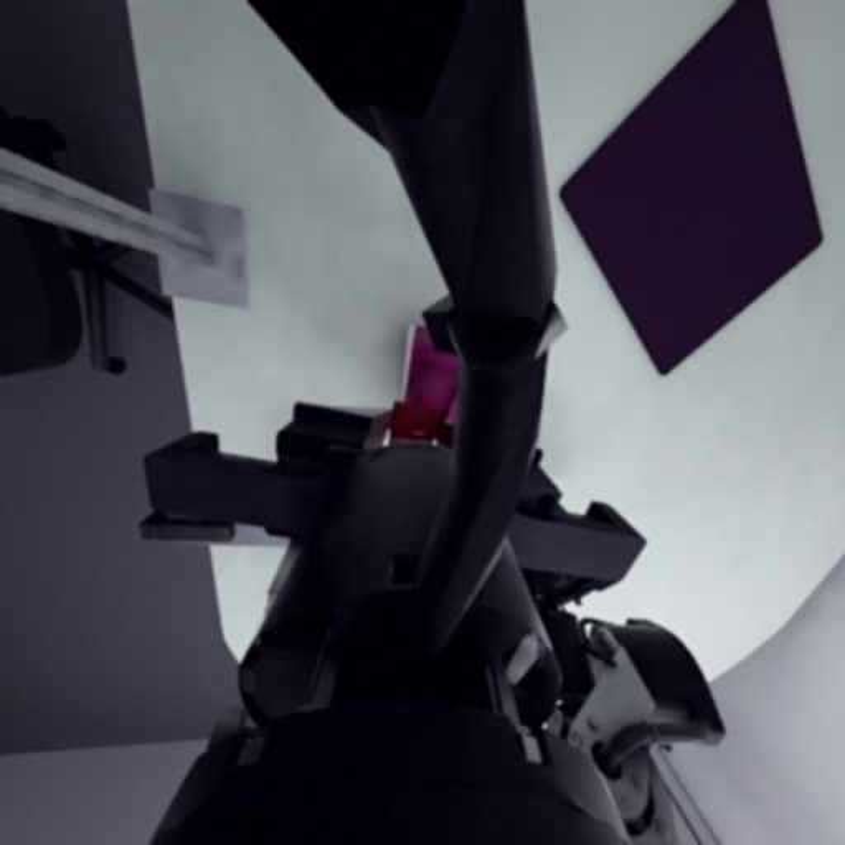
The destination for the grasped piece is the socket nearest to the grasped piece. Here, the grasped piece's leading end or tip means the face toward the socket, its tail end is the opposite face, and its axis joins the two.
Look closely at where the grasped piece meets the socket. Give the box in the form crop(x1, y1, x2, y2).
crop(360, 350, 530, 520)
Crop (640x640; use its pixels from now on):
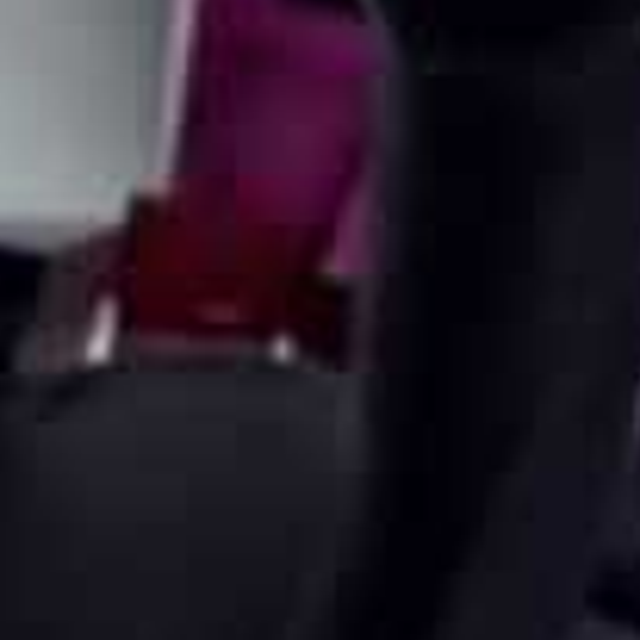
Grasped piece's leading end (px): (200, 271)
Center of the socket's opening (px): (282, 167)
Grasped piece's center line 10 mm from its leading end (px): (193, 317)
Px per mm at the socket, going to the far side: 3.1
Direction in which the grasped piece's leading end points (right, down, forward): [0.13, -0.92, 0.38]
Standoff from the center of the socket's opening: 31.0 mm
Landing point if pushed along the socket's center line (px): (217, 162)
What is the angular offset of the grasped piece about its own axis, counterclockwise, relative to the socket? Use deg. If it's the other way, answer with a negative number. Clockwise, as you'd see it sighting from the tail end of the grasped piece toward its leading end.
-1
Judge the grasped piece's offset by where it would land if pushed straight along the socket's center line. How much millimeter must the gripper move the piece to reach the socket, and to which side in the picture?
14.5 mm to the right
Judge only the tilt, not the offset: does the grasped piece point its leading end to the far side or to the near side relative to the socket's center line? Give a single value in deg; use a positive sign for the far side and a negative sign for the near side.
-15
